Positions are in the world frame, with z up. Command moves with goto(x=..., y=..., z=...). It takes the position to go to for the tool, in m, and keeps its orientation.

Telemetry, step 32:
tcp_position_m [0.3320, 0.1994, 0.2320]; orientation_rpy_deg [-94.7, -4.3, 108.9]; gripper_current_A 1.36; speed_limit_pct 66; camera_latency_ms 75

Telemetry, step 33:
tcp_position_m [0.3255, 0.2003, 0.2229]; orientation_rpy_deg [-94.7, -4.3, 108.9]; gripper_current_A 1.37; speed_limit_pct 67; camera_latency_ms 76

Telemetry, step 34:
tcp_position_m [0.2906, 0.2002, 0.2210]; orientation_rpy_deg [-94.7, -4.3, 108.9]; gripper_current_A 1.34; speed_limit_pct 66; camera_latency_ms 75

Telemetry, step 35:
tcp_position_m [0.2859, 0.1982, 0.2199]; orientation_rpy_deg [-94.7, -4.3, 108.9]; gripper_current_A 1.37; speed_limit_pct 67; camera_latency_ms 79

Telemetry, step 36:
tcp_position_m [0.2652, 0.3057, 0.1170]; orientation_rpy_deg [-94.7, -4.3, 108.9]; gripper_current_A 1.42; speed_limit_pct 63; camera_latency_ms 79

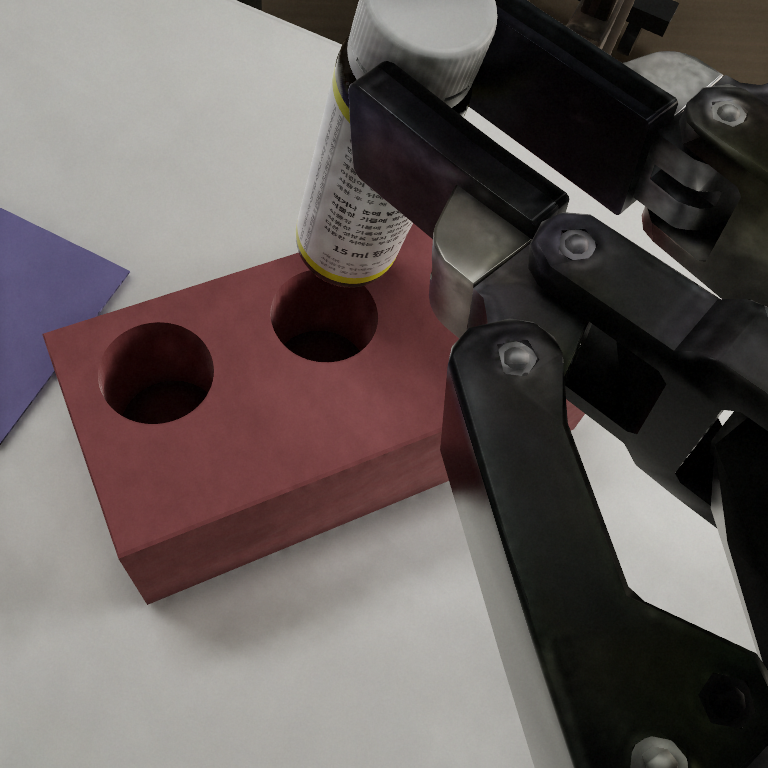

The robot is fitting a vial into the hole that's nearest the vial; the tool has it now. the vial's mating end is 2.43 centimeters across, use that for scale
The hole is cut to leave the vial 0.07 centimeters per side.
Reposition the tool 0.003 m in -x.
goto(x=0.2622, y=0.3057, z=0.1170)

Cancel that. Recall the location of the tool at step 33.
[0.3255, 0.2003, 0.2229]
